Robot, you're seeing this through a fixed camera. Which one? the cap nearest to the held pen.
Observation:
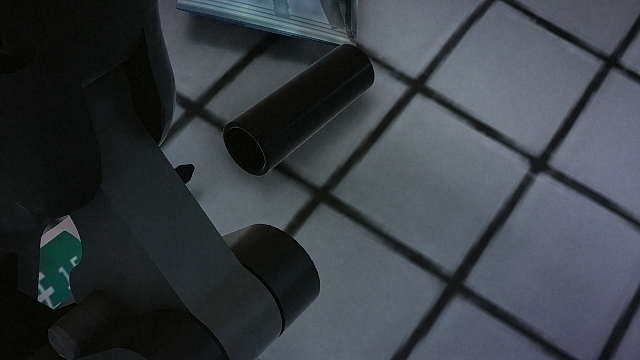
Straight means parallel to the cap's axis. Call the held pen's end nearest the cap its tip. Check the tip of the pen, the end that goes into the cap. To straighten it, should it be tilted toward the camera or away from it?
Toward the camera
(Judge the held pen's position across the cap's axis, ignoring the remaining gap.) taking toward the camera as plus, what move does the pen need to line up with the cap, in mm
+1.7 mm
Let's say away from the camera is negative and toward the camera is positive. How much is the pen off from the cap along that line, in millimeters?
-1.7 mm
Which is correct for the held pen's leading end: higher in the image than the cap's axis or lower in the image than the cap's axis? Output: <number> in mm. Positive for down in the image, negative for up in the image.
-4.3
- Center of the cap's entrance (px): [244, 150]
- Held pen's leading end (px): [192, 166]
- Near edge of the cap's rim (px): [255, 142]
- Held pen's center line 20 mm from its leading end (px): [134, 211]
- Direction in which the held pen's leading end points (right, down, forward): [0.56, -0.50, 0.66]
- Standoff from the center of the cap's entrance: 13.1 mm
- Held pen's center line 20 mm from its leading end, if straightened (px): [128, 214]
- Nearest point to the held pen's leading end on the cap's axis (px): [206, 179]
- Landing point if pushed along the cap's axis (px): [231, 137]
